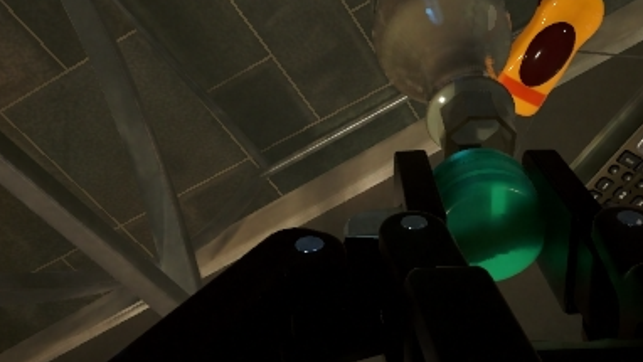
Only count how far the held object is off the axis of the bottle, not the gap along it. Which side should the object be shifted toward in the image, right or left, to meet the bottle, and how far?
Right, 5 mm
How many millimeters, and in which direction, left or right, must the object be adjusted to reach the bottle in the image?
5 mm, right
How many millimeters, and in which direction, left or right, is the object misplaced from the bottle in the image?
5 mm, left
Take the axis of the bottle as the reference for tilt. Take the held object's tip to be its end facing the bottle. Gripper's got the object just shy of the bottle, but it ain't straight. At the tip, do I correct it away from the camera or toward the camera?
Toward
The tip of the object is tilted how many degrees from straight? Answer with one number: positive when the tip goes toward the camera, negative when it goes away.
-8°
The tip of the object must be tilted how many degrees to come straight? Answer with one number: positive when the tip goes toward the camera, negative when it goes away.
+8°
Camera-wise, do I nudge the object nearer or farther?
farther
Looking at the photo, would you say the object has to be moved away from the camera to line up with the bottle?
Yes
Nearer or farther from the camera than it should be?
nearer
